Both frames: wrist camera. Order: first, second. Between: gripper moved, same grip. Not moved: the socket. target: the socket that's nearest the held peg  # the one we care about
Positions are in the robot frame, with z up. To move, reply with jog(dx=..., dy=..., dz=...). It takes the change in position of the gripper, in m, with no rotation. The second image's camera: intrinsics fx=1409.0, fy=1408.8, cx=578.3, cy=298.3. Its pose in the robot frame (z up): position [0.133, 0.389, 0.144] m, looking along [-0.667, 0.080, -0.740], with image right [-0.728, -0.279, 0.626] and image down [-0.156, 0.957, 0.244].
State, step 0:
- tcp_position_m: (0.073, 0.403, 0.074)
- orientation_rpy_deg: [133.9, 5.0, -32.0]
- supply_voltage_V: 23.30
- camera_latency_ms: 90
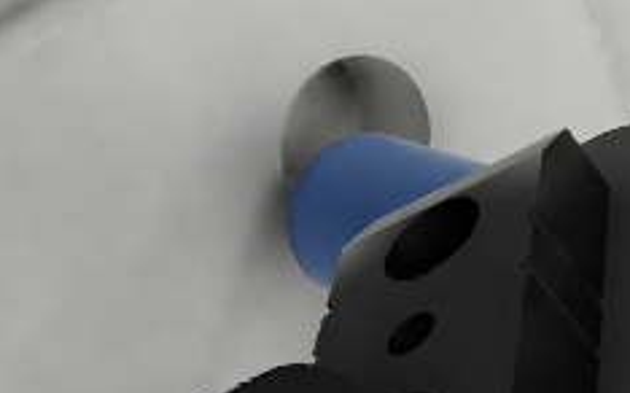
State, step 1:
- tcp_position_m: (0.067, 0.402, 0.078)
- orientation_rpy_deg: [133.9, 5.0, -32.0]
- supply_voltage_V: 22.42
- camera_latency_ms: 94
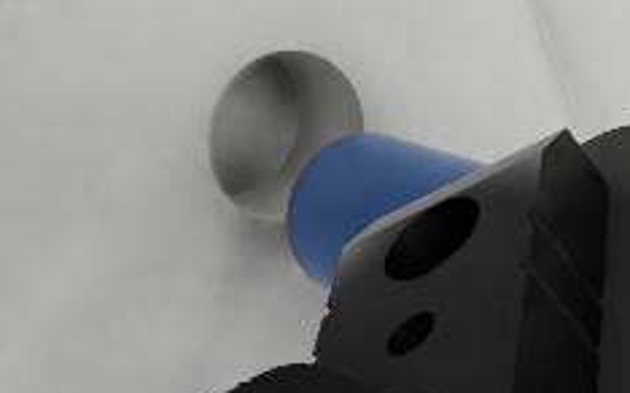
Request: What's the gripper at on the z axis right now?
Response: 0.078
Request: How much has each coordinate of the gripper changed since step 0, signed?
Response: (-0.006, -0.001, 0.004)
